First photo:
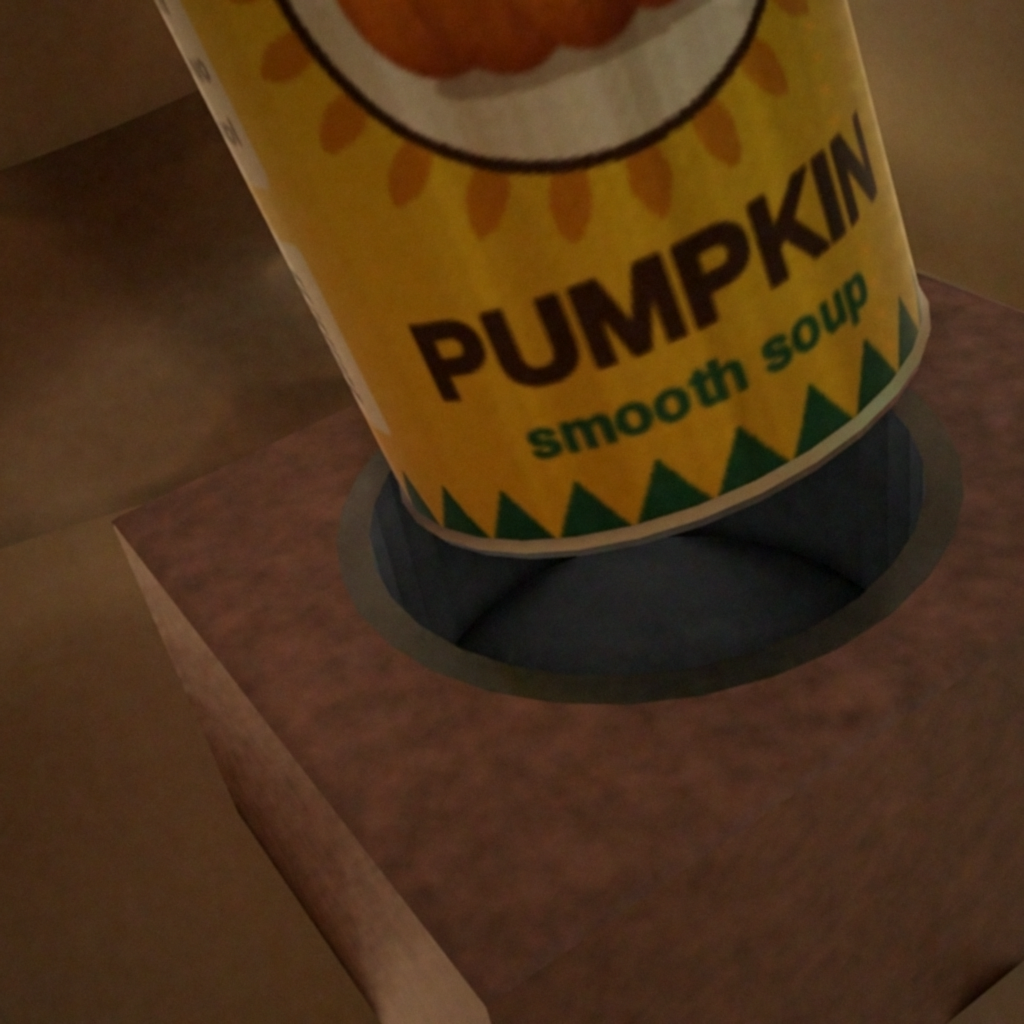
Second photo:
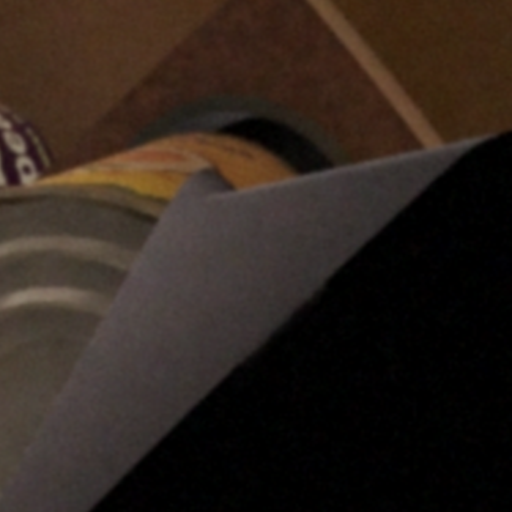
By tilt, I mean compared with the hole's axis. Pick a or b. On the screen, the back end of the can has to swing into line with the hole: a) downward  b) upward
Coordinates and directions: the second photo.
b
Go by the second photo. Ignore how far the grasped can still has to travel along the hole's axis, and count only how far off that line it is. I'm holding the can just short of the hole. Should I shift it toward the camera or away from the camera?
I should shift it toward the camera.
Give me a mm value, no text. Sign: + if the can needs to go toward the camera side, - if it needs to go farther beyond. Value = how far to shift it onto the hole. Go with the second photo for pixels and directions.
4
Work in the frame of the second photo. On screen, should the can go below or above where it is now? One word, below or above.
above
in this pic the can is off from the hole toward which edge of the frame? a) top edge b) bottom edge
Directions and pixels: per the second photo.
b
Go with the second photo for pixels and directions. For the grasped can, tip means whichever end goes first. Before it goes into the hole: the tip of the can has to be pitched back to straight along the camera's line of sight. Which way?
Toward the lens
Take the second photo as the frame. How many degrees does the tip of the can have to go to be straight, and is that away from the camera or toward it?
9.9°, toward the camera
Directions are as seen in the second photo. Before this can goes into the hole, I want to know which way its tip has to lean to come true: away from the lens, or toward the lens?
Toward the lens
